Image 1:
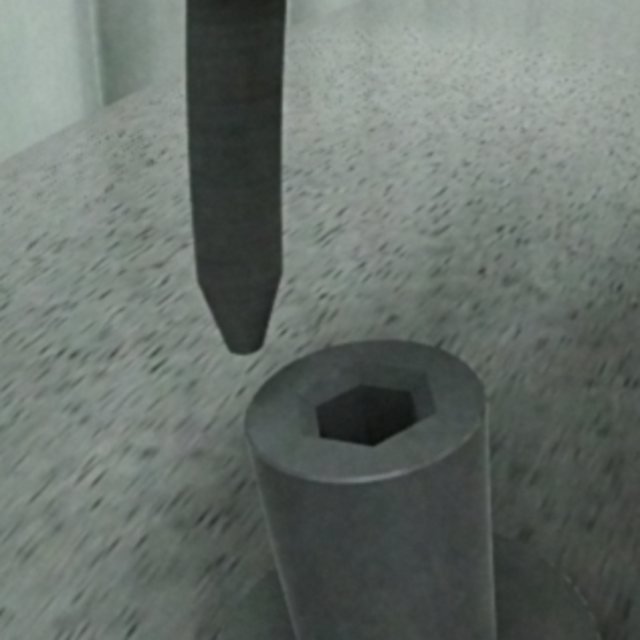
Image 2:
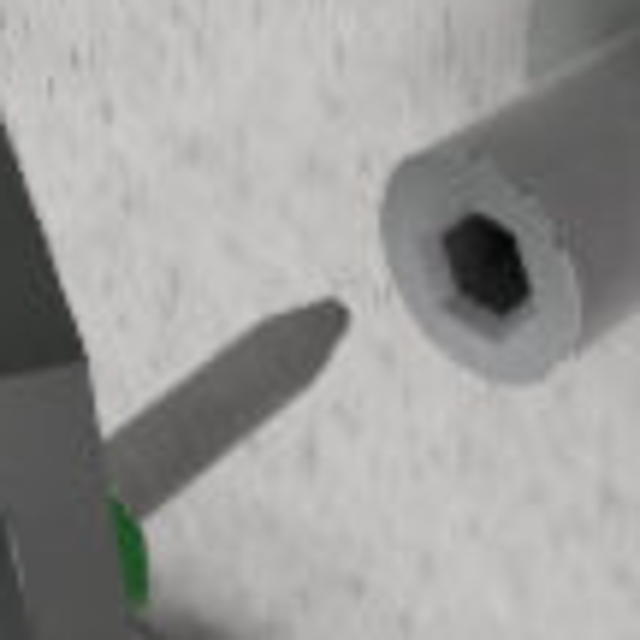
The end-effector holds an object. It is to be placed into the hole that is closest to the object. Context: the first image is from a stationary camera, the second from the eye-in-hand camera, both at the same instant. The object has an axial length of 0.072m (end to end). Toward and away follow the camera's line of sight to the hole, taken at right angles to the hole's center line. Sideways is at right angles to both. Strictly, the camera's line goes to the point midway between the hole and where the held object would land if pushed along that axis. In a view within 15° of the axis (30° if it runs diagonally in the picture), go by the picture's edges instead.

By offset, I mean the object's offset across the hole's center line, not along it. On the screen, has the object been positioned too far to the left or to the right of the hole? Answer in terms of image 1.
It has been positioned too far to the left.
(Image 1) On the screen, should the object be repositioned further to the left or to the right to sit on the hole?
It should be repositioned further to the right.
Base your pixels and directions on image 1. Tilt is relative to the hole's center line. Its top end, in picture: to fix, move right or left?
left
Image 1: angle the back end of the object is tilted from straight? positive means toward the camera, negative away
+4.2°
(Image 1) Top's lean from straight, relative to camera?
4.2° toward the camera.
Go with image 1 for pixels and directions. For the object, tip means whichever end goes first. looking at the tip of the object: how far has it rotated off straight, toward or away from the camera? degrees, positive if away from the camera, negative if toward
+4.2°
